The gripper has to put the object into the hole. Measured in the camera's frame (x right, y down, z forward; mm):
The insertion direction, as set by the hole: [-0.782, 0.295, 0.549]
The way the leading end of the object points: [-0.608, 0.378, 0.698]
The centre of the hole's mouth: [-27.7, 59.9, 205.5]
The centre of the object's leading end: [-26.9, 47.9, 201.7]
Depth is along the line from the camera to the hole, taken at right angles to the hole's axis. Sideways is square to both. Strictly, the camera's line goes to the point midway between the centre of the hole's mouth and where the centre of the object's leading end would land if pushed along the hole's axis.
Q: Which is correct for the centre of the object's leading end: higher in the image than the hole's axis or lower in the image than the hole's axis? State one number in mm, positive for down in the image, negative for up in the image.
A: -10.4
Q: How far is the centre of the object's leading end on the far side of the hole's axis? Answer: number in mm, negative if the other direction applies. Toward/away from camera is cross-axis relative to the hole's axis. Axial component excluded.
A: -3.4
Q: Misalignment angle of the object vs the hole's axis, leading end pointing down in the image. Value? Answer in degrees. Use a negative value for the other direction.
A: 5
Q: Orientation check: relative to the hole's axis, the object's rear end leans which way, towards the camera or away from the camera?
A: Towards
